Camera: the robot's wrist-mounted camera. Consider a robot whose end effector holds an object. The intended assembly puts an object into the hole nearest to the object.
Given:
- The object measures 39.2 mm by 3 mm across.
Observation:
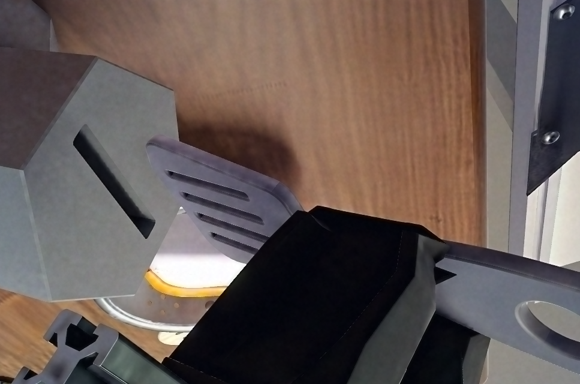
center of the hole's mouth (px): [118, 186]
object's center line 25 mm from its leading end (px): [255, 220]
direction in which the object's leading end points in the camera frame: [-0.72, -0.20, 0.66]
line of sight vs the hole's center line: 53°
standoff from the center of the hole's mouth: 23 mm
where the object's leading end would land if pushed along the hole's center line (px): [97, 180]
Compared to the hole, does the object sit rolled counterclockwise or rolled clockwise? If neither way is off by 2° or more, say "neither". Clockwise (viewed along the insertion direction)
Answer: clockwise
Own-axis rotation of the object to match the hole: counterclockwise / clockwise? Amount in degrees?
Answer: 4° counterclockwise
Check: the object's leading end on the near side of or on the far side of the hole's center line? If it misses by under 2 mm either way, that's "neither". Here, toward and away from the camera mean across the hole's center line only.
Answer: near side
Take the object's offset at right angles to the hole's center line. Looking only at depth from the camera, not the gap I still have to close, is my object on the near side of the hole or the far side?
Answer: It's on the near side.
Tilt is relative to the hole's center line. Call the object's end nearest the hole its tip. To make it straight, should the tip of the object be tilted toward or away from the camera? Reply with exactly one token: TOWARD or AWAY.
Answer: TOWARD
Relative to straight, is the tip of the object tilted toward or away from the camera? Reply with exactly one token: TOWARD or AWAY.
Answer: AWAY
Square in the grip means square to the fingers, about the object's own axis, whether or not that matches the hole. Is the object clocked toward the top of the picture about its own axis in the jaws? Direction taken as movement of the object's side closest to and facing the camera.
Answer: yes
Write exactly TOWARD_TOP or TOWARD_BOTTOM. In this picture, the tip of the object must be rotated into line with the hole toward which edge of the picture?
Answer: TOWARD_BOTTOM
